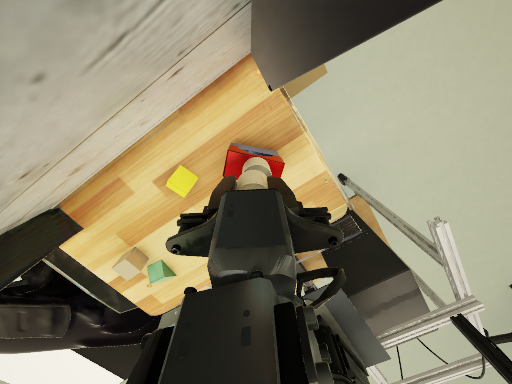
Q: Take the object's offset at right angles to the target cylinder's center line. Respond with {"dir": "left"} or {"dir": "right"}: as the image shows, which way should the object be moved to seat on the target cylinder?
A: {"dir": "right"}
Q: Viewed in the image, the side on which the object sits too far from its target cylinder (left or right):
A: Left
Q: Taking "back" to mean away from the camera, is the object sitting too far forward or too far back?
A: too far back
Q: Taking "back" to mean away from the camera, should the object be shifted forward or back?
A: forward
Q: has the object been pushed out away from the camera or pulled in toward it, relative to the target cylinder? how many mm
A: pushed out away from the camera, 1.7 mm
